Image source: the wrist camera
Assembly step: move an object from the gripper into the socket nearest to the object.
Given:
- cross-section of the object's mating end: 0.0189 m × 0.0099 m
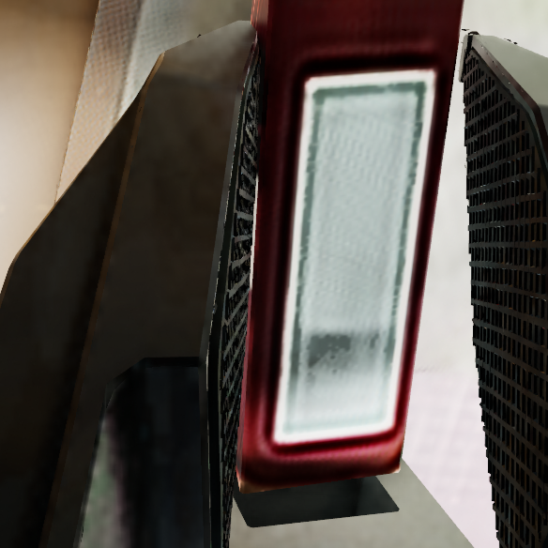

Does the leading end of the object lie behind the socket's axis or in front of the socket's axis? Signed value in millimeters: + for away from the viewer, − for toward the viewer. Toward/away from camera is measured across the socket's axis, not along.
-0.3
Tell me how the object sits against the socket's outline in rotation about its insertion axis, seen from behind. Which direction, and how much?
Clockwise, 9 degrees
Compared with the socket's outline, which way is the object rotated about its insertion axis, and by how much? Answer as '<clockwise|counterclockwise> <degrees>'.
clockwise 9
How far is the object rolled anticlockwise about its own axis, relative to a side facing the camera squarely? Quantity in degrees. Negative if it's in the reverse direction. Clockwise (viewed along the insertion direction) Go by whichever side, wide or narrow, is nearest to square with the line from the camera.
16
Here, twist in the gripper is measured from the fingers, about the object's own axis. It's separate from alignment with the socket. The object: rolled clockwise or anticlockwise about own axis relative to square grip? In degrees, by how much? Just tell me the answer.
anticlockwise, 13°
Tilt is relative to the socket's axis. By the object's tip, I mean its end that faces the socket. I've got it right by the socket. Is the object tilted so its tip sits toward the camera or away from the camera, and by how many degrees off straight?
Tip away from the camera, 11°
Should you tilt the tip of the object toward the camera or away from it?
toward
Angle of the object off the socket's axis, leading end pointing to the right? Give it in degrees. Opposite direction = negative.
4
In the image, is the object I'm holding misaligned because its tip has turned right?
Yes
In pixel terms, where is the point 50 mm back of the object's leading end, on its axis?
(342, 68)
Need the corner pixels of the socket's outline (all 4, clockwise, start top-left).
(219, 472), (363, 459), (402, 511), (248, 528)
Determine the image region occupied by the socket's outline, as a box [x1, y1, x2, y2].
[219, 459, 402, 528]
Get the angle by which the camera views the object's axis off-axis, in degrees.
47°
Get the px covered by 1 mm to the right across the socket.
8.4
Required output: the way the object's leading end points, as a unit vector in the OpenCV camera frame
[-0.03, 0.93, 0.38]
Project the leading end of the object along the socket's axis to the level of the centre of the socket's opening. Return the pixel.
(307, 492)
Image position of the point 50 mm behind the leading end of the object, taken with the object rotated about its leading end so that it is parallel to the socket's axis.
(380, 48)
